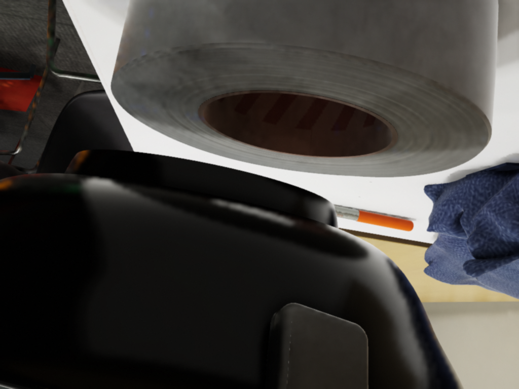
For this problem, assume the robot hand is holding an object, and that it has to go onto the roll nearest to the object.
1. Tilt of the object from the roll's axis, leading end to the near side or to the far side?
Near side

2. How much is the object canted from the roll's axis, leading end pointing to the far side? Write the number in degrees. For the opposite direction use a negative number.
-2

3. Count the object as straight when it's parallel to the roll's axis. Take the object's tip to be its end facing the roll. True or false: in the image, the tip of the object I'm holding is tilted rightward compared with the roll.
True

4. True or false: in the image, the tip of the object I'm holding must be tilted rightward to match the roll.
False

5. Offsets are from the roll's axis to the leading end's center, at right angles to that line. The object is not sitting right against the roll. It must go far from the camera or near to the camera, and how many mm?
Far from the camera, by 11.1 mm.
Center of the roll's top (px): [295, 130]
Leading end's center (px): [206, 185]
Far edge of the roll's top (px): [279, 170]
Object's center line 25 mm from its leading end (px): [192, 252]
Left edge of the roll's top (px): [113, 99]
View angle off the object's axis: 82°
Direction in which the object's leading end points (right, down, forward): [0.19, -0.97, 0.15]
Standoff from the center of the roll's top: 30.5 mm
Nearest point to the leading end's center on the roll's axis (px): [284, 204]
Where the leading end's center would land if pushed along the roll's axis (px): [220, 108]
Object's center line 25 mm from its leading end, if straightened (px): [194, 252]
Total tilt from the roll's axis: 3°
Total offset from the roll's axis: 32.2 mm
